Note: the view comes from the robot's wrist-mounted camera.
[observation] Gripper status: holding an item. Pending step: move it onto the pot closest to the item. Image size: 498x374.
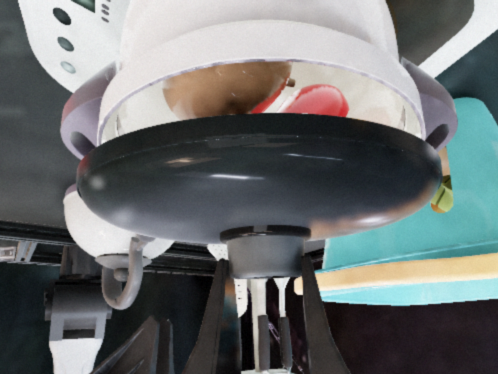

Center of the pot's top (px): (264,172)
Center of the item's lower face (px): (262,191)
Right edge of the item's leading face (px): (421,185)
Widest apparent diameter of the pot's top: 329 px
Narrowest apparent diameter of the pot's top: 163 px
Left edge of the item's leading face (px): (99,196)
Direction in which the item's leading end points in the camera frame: [-0.04, -0.99, 0.14]
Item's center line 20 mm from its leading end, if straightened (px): (264,243)
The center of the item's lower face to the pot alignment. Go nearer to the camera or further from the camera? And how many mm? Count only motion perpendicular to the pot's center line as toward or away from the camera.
5.8 mm further
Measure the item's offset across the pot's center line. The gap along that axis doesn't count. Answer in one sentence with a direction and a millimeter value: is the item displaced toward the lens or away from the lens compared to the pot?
It is displaced 5.8 mm toward the lens.
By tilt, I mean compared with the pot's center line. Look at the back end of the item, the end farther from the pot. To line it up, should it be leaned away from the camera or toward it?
Toward it
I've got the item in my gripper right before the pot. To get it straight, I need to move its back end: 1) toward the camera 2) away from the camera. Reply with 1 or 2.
1
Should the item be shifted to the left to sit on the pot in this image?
No
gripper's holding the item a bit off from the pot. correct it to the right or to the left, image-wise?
to the right
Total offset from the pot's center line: 5.9 mm
